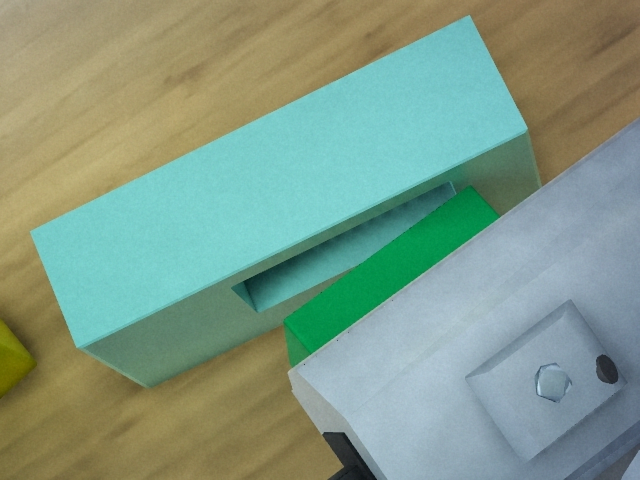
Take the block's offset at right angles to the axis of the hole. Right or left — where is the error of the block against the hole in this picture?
Right

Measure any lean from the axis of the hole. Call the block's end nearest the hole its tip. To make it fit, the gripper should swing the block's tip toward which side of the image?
Right

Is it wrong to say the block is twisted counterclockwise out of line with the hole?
Yes

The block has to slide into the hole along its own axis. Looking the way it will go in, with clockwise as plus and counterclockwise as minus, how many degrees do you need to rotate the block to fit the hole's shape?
-13°

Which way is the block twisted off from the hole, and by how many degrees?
Clockwise, 13°

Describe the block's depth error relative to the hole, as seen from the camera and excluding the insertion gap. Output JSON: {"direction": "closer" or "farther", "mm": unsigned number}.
{"direction": "closer", "mm": 2.2}

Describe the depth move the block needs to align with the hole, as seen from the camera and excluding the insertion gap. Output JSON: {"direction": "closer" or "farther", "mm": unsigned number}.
{"direction": "farther", "mm": 2.2}

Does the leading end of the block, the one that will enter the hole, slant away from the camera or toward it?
away

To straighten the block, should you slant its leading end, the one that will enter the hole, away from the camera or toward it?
toward
